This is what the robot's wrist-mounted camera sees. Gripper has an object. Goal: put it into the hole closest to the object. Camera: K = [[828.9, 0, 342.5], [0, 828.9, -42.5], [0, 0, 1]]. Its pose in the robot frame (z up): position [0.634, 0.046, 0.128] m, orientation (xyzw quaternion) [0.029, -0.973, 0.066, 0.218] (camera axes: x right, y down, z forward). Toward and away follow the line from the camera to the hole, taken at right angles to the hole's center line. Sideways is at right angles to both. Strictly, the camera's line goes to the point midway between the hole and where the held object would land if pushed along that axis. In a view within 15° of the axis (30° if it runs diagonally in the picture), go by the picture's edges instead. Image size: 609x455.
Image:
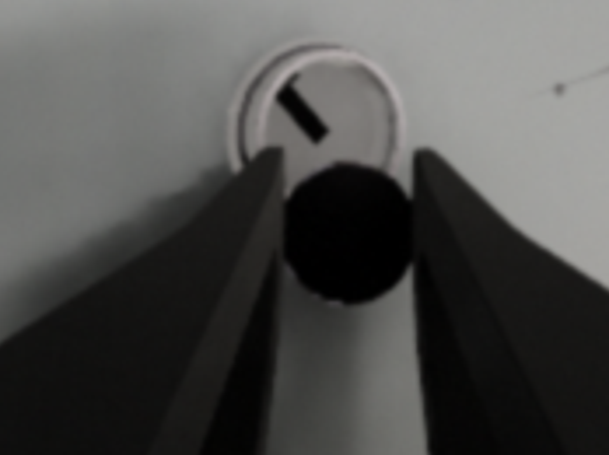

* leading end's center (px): (348, 229)
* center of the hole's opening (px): (334, 132)
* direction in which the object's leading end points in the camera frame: [0.00, 0.15, 0.99]
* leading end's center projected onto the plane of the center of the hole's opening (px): (335, 223)
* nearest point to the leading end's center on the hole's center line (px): (347, 134)
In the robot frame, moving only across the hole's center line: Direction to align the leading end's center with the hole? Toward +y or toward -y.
-y
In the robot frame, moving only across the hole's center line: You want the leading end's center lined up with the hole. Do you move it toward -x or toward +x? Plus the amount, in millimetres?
+x, 0.6 mm
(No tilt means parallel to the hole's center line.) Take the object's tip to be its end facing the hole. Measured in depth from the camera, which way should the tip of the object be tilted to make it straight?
Toward the camera
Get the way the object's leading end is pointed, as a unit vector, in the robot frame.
[-0.43, 0.01, -0.90]
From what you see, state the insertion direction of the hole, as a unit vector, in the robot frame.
[0.00, 0.00, -1.00]
